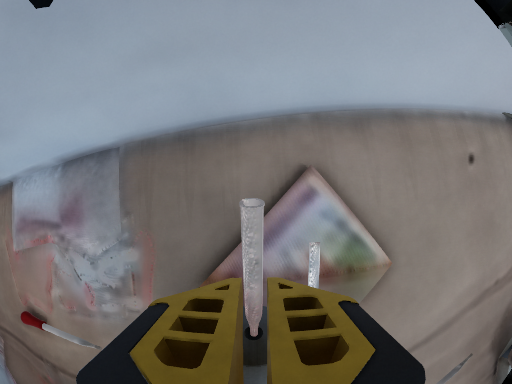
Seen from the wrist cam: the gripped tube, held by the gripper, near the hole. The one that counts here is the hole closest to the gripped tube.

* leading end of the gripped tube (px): [254, 333]
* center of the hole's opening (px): [253, 332]
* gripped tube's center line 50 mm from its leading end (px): [252, 238]
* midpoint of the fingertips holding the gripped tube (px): [254, 285]
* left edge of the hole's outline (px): [244, 332]
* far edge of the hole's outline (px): [253, 325]
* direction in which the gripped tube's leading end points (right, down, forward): [0.00, 0.94, 0.35]
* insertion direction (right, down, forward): [0.00, 0.93, 0.36]
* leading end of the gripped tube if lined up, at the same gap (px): [253, 329]
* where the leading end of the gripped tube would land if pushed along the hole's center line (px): [254, 336]
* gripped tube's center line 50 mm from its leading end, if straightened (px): [252, 238]

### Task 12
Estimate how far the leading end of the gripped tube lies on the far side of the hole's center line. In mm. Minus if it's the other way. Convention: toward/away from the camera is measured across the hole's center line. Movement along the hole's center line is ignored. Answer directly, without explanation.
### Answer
-2.2

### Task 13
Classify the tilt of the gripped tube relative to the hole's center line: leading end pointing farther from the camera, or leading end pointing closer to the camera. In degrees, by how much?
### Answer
closer, 0.4 degrees
